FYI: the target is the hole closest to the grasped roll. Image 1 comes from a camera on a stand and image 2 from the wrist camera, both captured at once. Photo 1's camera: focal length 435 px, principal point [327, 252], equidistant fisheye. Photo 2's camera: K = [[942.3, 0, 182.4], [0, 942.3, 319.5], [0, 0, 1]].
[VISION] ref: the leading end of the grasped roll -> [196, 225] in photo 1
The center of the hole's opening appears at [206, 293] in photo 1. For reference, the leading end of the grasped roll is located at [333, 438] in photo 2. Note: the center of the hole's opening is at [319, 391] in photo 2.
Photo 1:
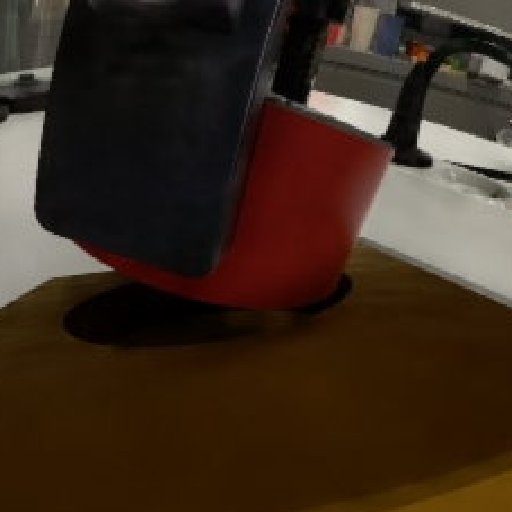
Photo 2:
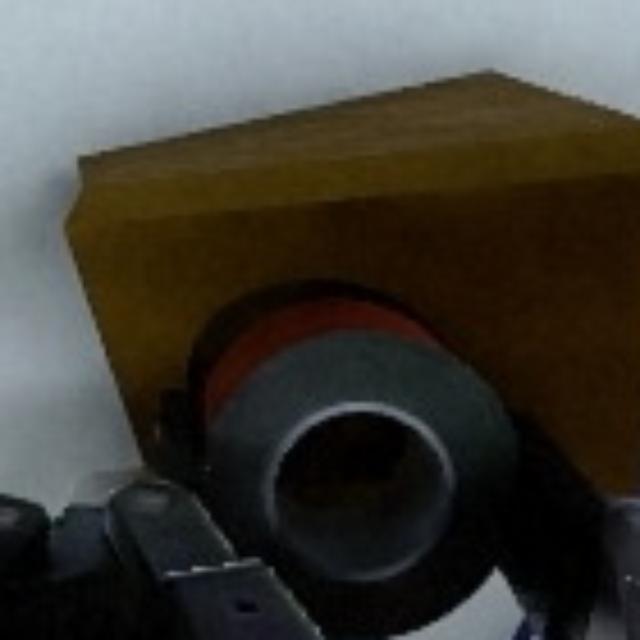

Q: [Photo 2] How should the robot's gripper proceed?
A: Tilt the grasped roll's back end 10° left and 27° away from the camera, pivoting on its leading end. Move the grasped roll 0.003 m left and 0.001 m away from the camera. Then push it straight in.
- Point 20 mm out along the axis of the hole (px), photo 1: [192, 184]
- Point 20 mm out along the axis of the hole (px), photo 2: [313, 468]
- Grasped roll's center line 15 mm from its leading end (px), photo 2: [347, 467]
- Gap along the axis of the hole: 0.013 m
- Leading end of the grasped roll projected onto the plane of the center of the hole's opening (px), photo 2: [336, 390]
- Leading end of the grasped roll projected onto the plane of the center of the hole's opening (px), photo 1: [205, 298]
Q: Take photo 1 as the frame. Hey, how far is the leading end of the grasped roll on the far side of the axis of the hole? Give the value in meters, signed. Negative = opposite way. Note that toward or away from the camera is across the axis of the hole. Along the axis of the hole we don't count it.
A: -0.003
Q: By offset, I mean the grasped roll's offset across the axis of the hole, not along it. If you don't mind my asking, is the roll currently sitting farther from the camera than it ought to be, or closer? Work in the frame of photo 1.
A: closer
